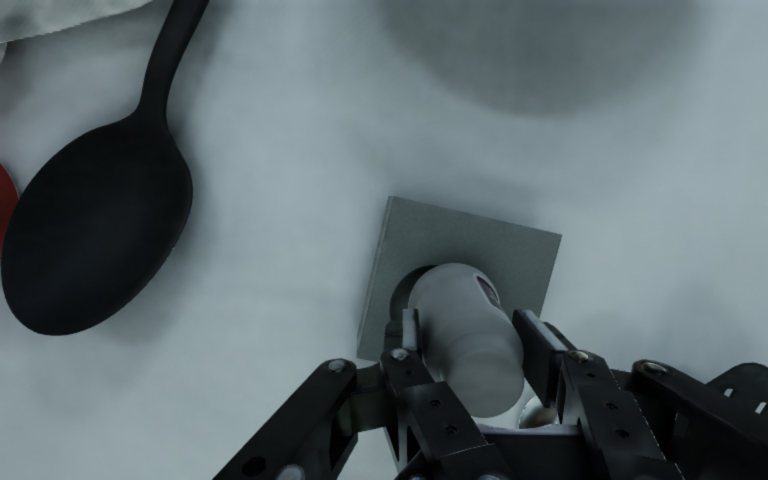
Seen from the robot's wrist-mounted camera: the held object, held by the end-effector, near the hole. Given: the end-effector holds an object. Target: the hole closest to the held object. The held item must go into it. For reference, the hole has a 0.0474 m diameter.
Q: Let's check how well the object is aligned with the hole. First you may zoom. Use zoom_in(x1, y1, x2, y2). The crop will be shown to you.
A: zoom_in(330, 230, 530, 430)
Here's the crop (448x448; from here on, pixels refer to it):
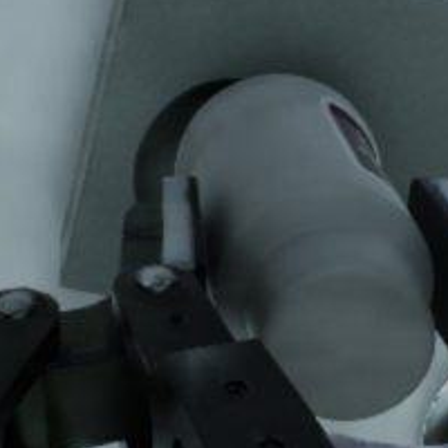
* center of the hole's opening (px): [232, 176]
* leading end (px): [273, 168]
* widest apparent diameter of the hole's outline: 199 px
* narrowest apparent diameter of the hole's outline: 189 px
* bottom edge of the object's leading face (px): [270, 259]
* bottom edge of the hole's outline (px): [230, 272]
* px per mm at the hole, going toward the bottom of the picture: 4.1
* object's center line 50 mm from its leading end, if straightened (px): [345, 252]

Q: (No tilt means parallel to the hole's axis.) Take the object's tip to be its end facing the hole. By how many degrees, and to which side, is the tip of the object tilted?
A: 6° to the right

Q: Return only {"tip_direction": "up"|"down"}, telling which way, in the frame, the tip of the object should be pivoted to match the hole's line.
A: {"tip_direction": "down"}

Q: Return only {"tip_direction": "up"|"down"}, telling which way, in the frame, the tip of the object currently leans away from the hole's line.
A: {"tip_direction": "up"}

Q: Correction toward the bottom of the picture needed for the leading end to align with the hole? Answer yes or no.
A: yes

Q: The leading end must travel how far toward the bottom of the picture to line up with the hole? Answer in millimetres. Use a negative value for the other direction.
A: 3.4
